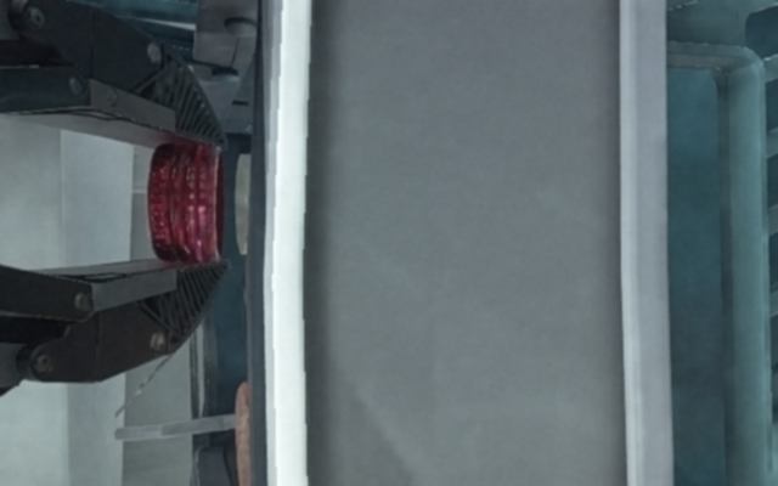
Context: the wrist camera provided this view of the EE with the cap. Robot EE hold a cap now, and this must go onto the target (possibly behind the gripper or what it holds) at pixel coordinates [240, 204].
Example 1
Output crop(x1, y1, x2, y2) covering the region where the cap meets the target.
crop(100, 90, 320, 310)
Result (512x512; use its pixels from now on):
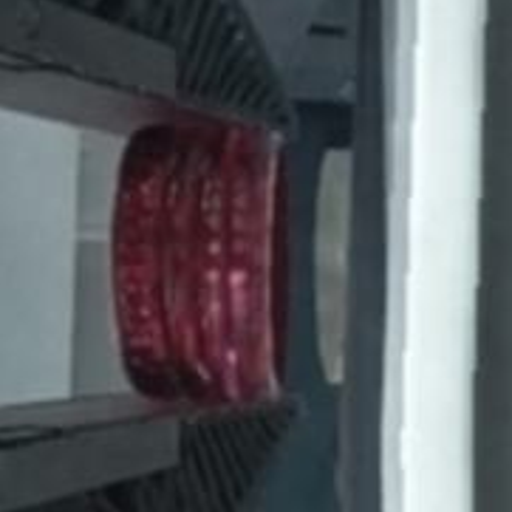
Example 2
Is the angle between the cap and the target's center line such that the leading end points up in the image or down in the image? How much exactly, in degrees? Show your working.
Leading end at (282, 266)
10 mm back along its center line: (206, 264)
If it were straight, that would be at (206, 265)
The difference has a component of 1.0 px up in the image
At about 7.26 px/mm, that's 1.0 / 7.26 = 0.1 mm
Its tail end leans asin(0.1 / 10) = 1° that way, so its leading end points down in the image
So: Down, 1°
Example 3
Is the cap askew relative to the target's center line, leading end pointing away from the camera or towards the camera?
Towards
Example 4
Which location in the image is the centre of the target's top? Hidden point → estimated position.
(327, 267)
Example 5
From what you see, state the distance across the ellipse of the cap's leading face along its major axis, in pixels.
271 px
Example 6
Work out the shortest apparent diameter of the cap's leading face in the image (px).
20 px
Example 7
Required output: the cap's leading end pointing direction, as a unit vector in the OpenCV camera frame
[0.97, 0.01, 0.23]
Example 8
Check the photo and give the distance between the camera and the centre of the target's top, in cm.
18.5 cm
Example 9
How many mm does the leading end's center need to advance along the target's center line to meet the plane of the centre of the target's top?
6.2 mm
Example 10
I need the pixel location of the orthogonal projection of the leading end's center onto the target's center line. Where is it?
(281, 267)
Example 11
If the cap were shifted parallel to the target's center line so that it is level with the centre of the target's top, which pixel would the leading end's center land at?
(327, 266)
